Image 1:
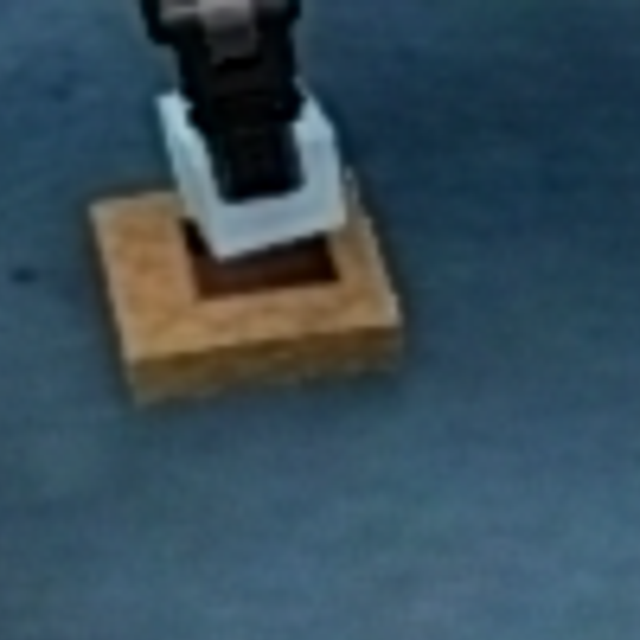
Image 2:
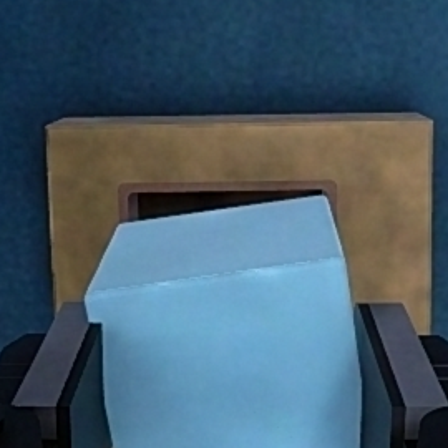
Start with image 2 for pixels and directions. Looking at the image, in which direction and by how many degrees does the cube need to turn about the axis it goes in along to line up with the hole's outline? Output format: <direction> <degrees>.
clockwise 7
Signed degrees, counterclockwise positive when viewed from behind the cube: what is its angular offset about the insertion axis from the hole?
+7
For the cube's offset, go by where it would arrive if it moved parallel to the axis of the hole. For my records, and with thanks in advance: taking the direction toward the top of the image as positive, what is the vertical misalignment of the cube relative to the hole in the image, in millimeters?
+1.5 mm
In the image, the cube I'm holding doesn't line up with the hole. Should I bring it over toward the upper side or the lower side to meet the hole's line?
lower
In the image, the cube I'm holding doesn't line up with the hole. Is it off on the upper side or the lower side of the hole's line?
upper
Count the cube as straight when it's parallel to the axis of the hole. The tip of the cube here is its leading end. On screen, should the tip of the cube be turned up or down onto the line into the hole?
down
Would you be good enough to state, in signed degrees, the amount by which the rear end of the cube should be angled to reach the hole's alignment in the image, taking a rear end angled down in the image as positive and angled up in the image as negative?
-5°
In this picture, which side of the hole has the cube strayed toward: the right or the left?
It has strayed toward the right.
